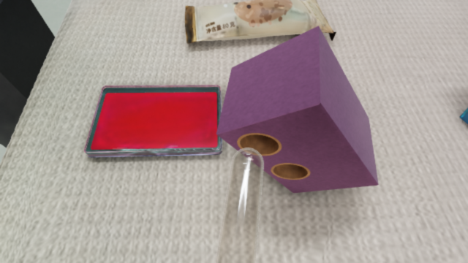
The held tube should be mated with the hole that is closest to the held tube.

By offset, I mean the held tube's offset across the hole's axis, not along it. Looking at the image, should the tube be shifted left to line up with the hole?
No

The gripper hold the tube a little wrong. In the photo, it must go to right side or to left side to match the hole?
Right side

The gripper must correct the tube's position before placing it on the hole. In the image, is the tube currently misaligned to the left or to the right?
To the left
